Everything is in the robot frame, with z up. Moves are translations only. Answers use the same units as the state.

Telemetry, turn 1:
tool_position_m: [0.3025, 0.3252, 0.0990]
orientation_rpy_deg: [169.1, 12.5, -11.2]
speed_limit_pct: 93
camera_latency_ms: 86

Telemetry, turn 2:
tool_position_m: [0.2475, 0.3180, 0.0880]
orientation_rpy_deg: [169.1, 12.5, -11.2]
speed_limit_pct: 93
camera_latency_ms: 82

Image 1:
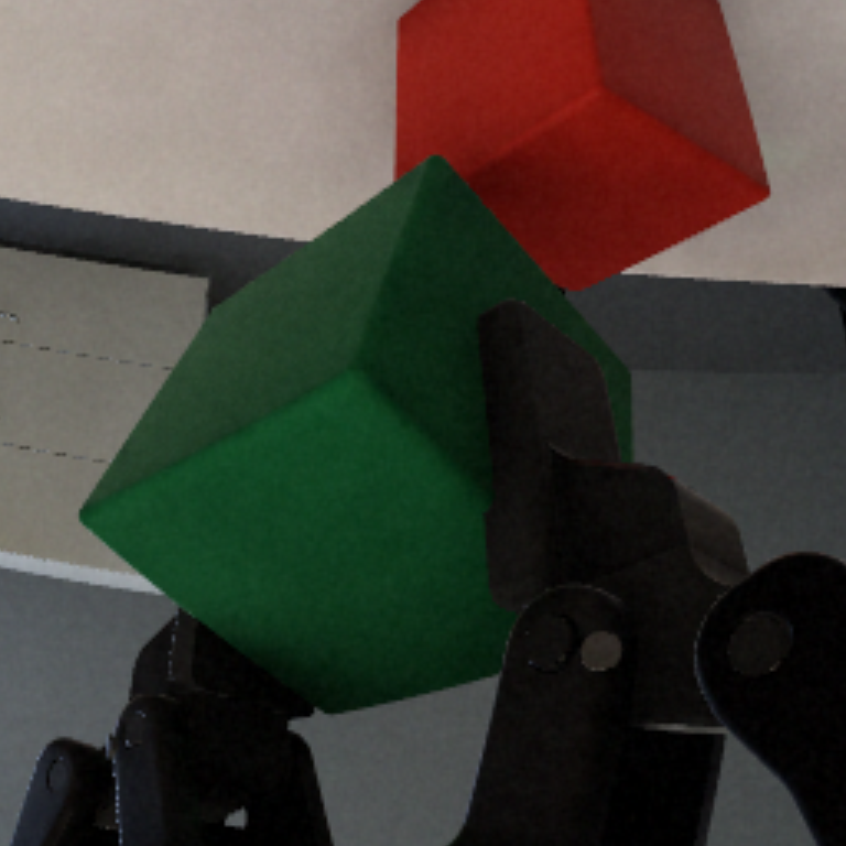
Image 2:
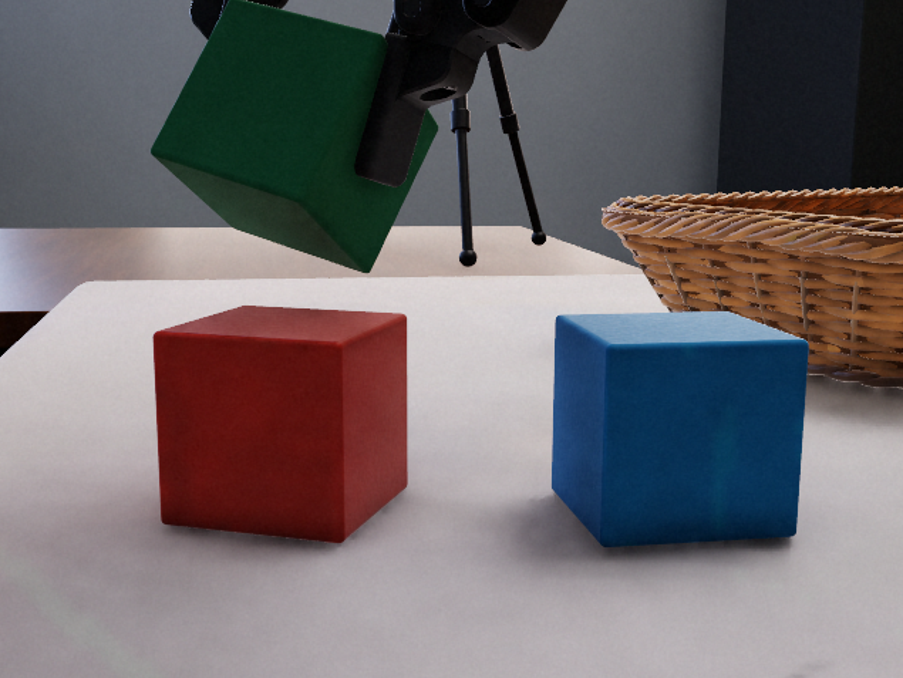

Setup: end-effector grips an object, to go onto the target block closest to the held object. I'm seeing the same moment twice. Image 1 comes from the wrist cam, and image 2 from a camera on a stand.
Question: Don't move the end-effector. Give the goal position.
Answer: [0.2475, 0.3180, 0.0880]
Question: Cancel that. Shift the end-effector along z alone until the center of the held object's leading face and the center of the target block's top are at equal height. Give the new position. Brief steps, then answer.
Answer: Now at [0.2475, 0.3180, 0.0880]
Move by [0.0000, 0.0000, -0.0247]
x: 0.2475 + 0.0000 = 0.2475
y: 0.3180 + 0.0000 = 0.3180
z: 0.0880 - 0.0247 = 0.0633
=> [0.2475, 0.3180, 0.0633]
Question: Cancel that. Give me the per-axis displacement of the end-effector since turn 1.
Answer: [-0.0550, -0.0072, -0.0110]
